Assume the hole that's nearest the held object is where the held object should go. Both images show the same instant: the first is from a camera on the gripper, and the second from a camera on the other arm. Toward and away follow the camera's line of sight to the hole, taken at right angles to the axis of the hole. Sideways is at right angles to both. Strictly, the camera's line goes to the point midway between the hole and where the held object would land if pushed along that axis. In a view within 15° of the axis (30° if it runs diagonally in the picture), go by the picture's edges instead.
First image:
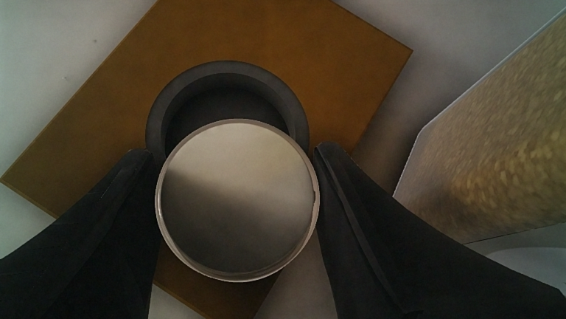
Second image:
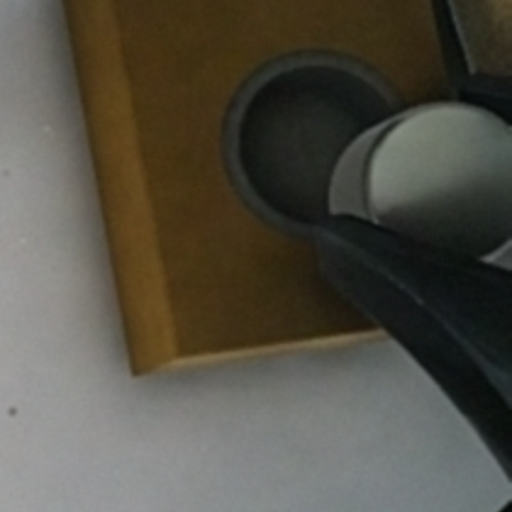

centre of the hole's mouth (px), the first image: x=229, y=133
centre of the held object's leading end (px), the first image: x=240, y=206
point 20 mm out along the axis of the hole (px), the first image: x=230, y=106
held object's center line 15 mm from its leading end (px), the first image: x=238, y=196
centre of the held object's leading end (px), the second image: x=412, y=200
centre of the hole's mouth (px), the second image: x=320, y=145
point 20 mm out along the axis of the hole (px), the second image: x=363, y=118
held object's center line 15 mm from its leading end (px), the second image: x=447, y=186
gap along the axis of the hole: 6.9 mm
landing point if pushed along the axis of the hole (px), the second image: x=396, y=208
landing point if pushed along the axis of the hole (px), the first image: x=239, y=211
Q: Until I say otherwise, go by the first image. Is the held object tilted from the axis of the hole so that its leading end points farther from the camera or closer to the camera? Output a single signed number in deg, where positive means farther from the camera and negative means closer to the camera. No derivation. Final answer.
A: +2
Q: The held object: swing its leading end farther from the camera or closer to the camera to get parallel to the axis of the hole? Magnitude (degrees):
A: closer, 2°
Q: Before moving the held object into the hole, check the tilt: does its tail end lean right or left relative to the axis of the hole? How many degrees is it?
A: left, 4°
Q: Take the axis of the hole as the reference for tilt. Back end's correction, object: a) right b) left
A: a
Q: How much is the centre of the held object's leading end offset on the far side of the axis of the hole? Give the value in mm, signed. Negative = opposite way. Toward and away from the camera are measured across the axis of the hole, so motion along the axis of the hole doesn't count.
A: -23.1
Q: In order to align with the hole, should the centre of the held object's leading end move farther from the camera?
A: yes
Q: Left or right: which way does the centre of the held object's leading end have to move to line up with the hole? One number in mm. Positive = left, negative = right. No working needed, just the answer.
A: +4.8
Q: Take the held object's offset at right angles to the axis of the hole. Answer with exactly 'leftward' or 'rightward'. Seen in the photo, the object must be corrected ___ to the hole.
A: leftward
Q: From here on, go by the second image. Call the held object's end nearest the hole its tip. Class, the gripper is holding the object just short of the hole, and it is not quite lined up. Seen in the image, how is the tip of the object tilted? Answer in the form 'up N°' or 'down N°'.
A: up 2°
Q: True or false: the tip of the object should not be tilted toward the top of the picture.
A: True
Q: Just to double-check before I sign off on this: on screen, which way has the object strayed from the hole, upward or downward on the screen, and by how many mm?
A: Downward, 22.1 mm
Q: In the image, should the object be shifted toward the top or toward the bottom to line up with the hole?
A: Toward the top
